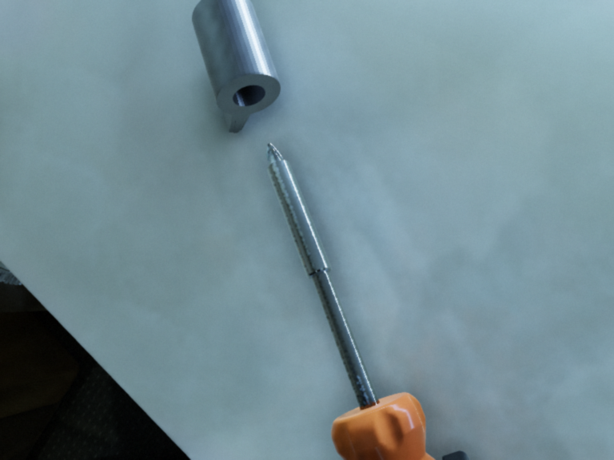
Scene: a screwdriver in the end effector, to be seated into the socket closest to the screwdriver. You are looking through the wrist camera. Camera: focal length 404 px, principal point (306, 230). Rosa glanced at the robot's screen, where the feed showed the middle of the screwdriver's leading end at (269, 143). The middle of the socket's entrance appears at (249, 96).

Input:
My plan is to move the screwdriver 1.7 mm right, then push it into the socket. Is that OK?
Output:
No. That move goes the wrong way. Swing the screwdriver's rear end 3 degrees left and 7 degrees farther from the camera, pivoting on its leading end. Move the screwdriver 1.7 mm left. Then guide it straight in.
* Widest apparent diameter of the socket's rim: 33 px
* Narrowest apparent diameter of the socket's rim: 20 px
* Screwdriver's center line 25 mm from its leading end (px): (289, 196)
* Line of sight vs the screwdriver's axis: 57 degrees
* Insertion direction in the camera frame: [-0.31, -0.92, 0.24]
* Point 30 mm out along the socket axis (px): (269, 159)
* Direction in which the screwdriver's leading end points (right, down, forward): [-0.34, -0.87, 0.34]
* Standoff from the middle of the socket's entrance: 23.8 mm
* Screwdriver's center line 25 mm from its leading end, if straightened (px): (287, 199)
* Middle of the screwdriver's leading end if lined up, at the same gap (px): (265, 145)
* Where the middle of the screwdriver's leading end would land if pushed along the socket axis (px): (253, 94)
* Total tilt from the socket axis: 7 degrees
